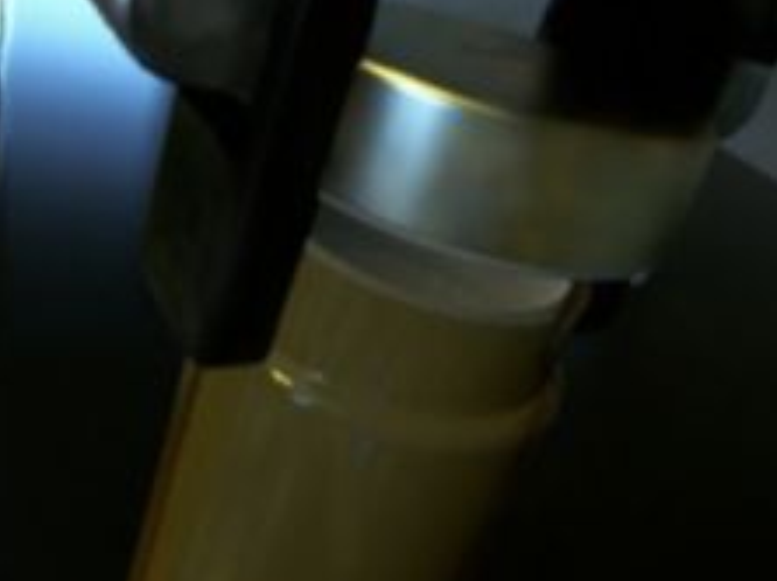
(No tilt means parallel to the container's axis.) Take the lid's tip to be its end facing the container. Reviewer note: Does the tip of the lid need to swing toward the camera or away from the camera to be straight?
The tip needs to swing 2° away from the camera.

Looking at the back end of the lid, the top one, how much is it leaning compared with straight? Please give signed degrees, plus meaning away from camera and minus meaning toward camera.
+2°

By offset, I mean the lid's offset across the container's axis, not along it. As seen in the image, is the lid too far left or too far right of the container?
Too far right

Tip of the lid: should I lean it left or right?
Left.

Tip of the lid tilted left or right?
Right

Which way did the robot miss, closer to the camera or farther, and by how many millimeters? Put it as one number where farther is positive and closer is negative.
-3.4 mm

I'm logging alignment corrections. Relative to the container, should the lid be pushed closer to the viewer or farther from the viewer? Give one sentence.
It should be pushed farther from the viewer.
